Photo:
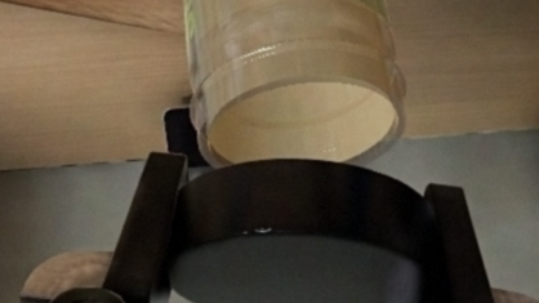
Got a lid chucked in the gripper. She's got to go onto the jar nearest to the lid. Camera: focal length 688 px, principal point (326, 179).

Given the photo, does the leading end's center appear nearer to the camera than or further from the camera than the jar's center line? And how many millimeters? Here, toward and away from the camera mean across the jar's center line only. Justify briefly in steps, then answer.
Leading end at (302, 223), jar at (304, 136)
Gap along the axis ≈ 22.8 mm
Pushed straight on, it lands at (288, 122)
Its miss has a component of 16.7 px nearer to the camera
Scale that way ≈ 2.36 px/mm
Offset = 16.7 / 2.36 = 7.1 mm
Answer: Nearer, 7.1 mm
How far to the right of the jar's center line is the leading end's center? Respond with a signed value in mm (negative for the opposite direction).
-2.8
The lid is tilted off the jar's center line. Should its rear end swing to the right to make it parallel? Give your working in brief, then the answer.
Leading end at (302, 223)
10 mm back along its center line: (300, 271)
If it were straight, that would be at (309, 272)
The difference has a component of 9.3 px to the left
At about 5.36 px/mm, that's 9.3 / 5.36 = 1.7 mm
Its rear end leans asin(1.7 / 10) = 10° that way, so its leading end points to the right
Answer: Yes
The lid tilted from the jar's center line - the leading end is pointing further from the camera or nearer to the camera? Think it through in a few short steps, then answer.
If it were straight, the lid would be seen about 68° from end-on
It's seen about 65° from end-on
Its rear end leans 68 - 65 = 3° nearer to the camera, so its leading end points further from the camera
Answer: Further
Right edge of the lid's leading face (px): (434, 224)
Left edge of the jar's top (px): (198, 152)
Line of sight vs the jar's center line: 61°
